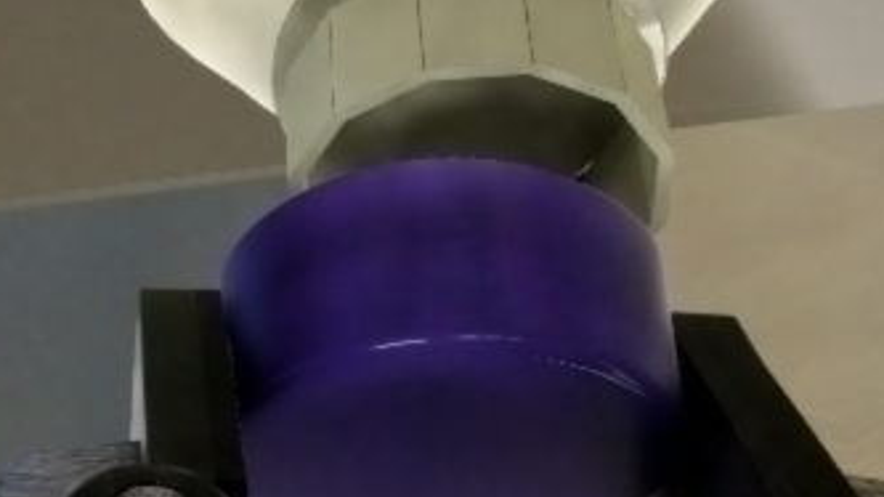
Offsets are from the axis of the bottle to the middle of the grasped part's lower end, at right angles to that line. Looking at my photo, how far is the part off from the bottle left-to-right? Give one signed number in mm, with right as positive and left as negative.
-5.0 mm
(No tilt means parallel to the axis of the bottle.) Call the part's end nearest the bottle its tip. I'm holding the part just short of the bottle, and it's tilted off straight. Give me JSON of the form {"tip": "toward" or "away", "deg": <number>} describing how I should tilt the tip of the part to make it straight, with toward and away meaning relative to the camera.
{"tip": "away", "deg": 8}
